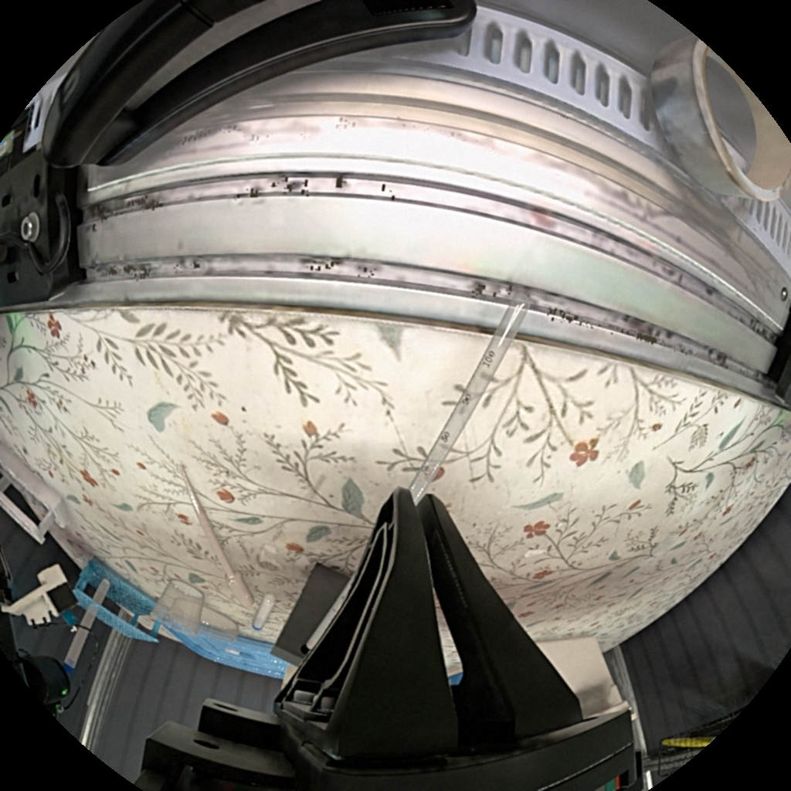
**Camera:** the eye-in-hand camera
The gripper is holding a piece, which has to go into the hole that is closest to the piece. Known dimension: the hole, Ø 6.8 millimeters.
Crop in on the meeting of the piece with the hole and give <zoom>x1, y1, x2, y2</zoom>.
<zoom>260, 600, 360, 700</zoom>
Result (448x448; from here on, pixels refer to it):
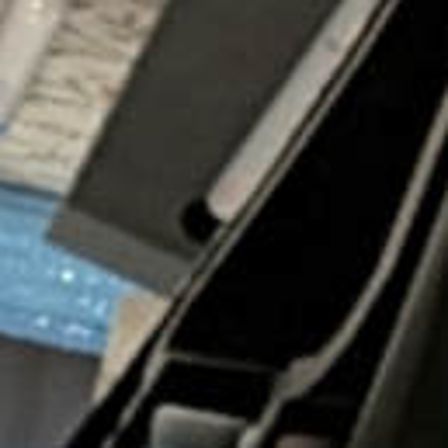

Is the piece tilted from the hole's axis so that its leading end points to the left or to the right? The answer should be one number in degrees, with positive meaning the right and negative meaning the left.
-1

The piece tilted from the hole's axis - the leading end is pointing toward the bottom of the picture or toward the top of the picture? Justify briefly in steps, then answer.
Leading end at [224, 207]
30 mm back along its center line: [286, 122]
If it were straight, that would be at [278, 158]
The difference has a component of 37.8 px toward the top of the picture
At about 7.75 px/mm, that's 37.8 / 7.75 = 4.9 mm
Its tail end leans asin(4.9 / 30) = 9° that way, so its leading end points toward the bottom of the picture
Final answer: down

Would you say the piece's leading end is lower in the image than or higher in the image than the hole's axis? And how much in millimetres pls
2.6 mm higher

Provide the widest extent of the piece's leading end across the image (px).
37

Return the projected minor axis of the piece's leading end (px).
30

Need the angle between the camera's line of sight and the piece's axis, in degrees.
26

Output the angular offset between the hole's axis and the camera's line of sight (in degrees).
16

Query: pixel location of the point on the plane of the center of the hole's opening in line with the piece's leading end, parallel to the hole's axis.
[224, 207]

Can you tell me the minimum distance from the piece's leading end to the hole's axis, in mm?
3.3
